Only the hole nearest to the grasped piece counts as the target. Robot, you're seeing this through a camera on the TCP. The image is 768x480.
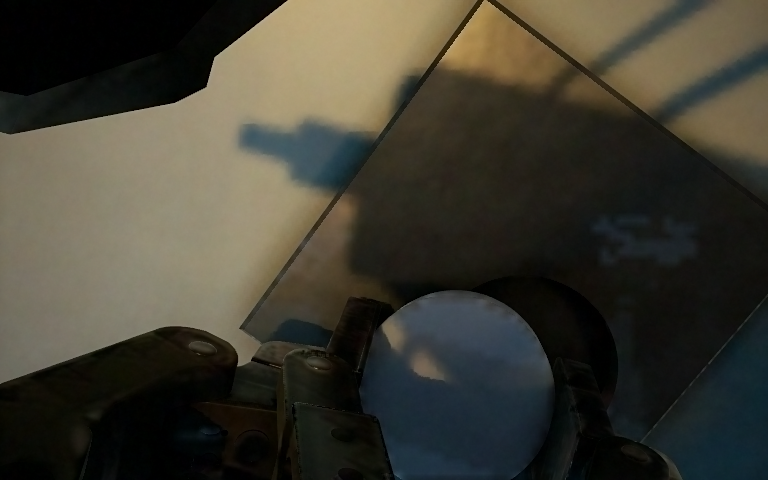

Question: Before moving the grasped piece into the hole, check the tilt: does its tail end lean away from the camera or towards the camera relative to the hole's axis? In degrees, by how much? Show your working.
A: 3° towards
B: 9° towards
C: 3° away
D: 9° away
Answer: Leading end at [456, 382]
10 mm back along its center line: [454, 390]
If it were straight, that would be at [455, 398]
The difference has a component of 7.8 px towards the camera
At about 4.77 px/mm, that's 7.8 / 4.77 = 1.6 mm
Its tail end leans asin(1.6 / 10) = 9° that way, so its leading end points away from the camera
So: B
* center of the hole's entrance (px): [521, 368]
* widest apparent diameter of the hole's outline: 191 px
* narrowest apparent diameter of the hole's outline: 181 px
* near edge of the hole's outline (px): [514, 275]
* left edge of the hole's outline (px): [427, 374]
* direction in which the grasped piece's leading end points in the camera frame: [0.12, 0.00, 0.99]
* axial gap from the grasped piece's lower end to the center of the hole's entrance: 4.0 mm
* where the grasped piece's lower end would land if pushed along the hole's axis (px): [456, 376]
